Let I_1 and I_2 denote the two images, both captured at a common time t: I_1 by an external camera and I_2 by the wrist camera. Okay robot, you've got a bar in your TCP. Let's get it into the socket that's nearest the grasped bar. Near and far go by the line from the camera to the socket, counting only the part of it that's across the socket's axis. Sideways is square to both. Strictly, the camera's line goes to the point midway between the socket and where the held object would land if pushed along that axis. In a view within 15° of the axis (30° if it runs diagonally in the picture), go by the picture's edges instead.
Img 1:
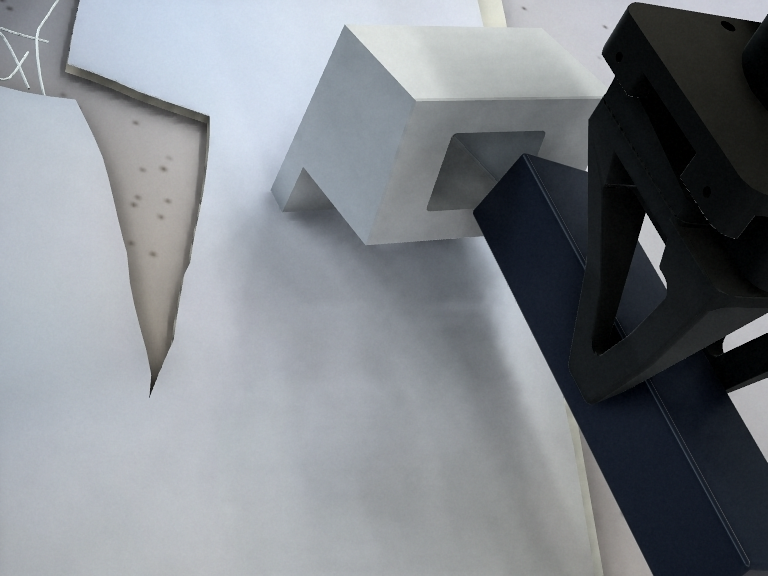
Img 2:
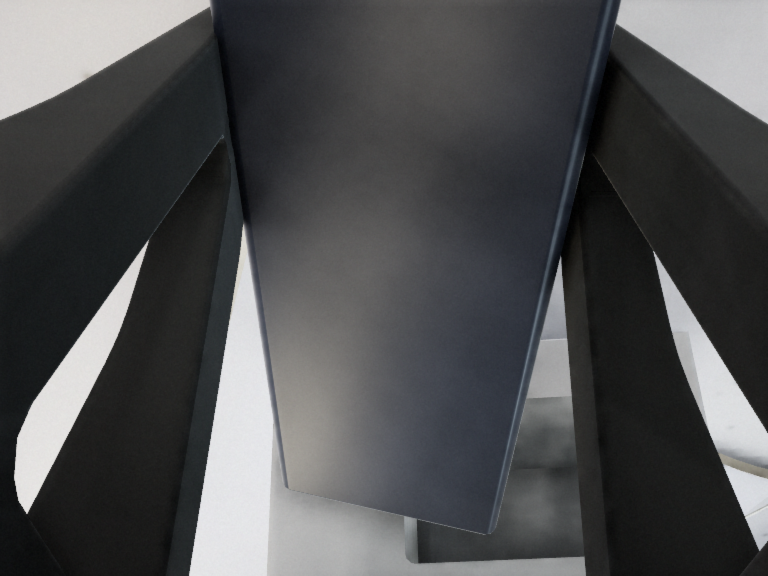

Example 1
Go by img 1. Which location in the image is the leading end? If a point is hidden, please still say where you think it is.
(535, 192)
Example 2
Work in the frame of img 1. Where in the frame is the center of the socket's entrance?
(486, 170)
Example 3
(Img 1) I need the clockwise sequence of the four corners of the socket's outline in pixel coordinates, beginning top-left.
(452, 133), (546, 130), (517, 205), (425, 211)
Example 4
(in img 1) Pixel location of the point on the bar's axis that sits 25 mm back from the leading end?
(568, 252)
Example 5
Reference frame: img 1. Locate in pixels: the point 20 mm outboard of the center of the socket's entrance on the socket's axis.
(521, 208)
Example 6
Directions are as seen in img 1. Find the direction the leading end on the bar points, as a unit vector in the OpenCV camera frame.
[-0.32, -0.74, 0.59]
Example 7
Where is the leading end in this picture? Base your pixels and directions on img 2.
(404, 442)
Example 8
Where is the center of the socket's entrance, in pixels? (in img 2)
(506, 476)
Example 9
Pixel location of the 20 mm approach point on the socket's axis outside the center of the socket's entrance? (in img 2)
(509, 434)
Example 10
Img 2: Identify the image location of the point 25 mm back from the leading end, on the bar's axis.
(409, 354)
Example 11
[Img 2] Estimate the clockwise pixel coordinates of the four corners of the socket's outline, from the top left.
(400, 405), (600, 394), (624, 554), (405, 564)
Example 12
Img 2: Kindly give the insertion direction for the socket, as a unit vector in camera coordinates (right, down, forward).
[0.09, 0.49, 0.87]
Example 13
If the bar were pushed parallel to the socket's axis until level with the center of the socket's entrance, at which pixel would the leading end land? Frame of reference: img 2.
(406, 455)
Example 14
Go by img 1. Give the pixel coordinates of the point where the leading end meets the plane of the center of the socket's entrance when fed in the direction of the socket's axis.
(525, 181)
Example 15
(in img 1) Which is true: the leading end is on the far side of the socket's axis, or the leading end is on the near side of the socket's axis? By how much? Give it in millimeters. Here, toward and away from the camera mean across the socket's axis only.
16.1 mm to the far side
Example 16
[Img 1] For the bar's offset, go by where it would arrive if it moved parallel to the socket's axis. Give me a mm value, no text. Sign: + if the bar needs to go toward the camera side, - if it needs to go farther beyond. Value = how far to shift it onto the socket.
16.1
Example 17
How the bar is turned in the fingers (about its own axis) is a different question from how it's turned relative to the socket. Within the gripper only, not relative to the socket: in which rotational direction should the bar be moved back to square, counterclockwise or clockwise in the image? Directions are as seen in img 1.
Counterclockwise
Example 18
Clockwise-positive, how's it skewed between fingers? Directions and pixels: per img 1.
+11°
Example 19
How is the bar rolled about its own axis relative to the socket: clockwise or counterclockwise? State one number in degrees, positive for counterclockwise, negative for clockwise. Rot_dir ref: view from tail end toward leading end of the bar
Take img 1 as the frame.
-14
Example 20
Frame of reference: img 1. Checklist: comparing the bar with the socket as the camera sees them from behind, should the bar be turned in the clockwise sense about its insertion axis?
No
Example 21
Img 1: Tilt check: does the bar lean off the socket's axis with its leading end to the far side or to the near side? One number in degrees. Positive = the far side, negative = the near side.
-1
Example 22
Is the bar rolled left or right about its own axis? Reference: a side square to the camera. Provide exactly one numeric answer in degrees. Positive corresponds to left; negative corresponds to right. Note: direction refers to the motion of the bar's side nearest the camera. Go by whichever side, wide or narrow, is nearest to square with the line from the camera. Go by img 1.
31
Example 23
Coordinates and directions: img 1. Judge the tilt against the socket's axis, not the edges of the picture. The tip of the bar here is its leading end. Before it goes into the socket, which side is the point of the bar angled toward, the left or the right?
It's angled toward the right.
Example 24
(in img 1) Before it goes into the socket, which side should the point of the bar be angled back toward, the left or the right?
It should be angled back toward the left.
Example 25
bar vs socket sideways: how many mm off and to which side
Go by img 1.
6.3 mm, right
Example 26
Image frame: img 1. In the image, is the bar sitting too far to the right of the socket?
Yes
